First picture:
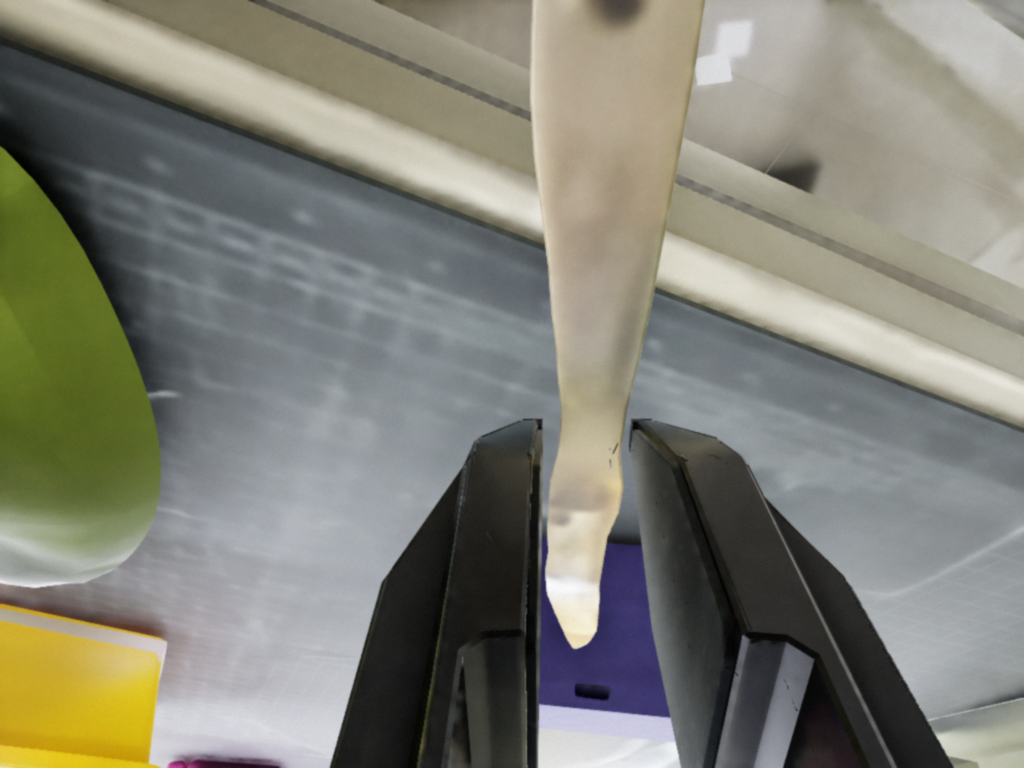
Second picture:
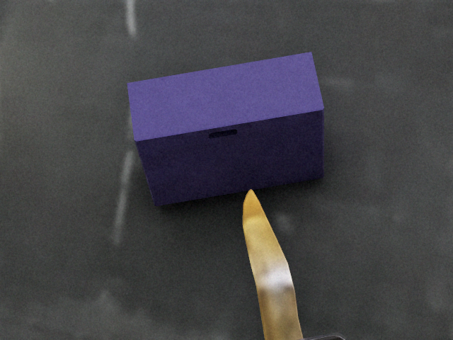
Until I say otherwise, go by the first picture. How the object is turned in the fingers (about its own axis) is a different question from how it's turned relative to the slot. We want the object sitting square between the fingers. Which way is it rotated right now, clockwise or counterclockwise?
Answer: Right now it's rotated clockwise, by 7°.
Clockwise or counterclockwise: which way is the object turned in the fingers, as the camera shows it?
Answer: clockwise
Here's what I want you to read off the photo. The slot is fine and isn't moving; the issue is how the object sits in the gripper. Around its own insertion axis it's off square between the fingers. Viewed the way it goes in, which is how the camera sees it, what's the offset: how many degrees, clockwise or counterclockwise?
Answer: 7 degrees clockwise
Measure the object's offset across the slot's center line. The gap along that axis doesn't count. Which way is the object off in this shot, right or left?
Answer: It's off to the left.
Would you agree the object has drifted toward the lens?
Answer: No
